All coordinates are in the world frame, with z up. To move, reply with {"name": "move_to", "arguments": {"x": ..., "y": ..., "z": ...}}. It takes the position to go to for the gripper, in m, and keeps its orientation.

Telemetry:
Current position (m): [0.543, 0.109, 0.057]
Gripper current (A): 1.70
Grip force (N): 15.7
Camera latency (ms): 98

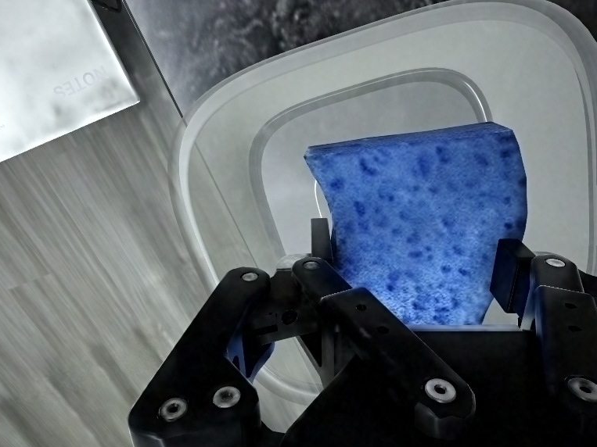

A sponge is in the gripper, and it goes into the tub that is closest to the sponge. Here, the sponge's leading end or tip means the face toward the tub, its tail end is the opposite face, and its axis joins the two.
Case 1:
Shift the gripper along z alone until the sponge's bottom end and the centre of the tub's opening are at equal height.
{"name": "move_to", "arguments": {"x": 0.543, "y": 0.109, "z": 0.053}}
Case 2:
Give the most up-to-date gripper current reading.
1.70 A
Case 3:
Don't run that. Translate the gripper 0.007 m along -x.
{"name": "move_to", "arguments": {"x": 0.536, "y": 0.109, "z": 0.057}}
